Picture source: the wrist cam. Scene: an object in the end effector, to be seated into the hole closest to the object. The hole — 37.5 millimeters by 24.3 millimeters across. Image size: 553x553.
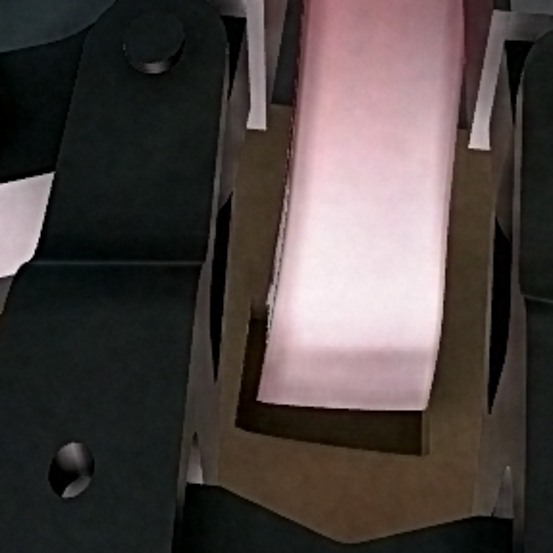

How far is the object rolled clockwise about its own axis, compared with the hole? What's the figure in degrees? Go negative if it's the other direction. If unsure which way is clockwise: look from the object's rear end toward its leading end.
-3
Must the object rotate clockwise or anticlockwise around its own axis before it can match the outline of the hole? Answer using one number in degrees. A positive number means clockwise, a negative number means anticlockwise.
3
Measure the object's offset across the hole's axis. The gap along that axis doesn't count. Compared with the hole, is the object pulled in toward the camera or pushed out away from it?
Pushed out
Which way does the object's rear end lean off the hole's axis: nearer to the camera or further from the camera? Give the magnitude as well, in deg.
nearer, 1 degree
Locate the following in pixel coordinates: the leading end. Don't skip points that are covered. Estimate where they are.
[342, 352]
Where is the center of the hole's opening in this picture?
[335, 372]
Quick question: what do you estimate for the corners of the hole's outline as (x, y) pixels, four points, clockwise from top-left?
[252, 293], [429, 318], [428, 459], [232, 431]
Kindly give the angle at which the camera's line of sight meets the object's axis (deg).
22 degrees
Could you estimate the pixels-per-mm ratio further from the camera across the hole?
5.7
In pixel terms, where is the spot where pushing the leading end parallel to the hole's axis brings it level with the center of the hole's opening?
[340, 362]
